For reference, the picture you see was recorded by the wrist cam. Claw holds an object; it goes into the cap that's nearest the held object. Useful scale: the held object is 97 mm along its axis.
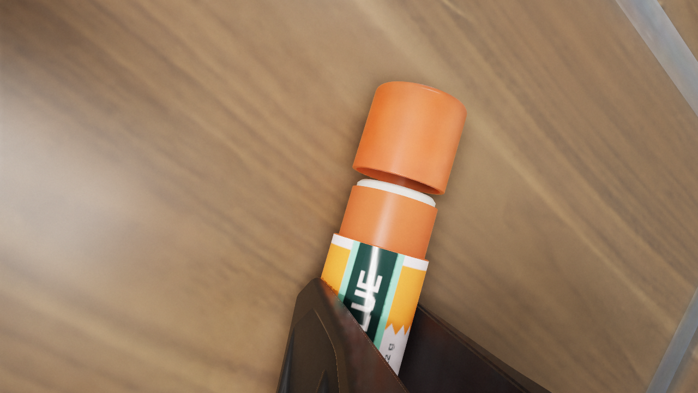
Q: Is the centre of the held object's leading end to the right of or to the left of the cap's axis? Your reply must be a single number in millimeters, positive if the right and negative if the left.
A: 1
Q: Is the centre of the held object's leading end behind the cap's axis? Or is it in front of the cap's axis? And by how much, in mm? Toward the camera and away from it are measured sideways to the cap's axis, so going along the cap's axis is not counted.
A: Can't tell exactly from this view: probably between 6 mm in front and 5 mm behind. I'd look again from closer, or from another side.
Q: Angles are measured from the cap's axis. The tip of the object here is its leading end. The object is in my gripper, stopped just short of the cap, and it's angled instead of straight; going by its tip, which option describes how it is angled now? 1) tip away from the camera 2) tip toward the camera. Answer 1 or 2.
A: 1
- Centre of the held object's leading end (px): [397, 190]
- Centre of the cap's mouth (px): [397, 181]
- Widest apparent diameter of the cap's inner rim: 87 px
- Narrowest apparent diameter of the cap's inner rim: 10 px
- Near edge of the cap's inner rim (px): [399, 175]
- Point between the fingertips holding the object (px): [354, 294]
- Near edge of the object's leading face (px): [398, 184]
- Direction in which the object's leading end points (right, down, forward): [0.28, -0.96, 0.08]
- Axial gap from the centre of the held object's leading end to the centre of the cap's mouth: 3 mm
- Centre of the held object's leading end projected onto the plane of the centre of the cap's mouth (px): [399, 180]
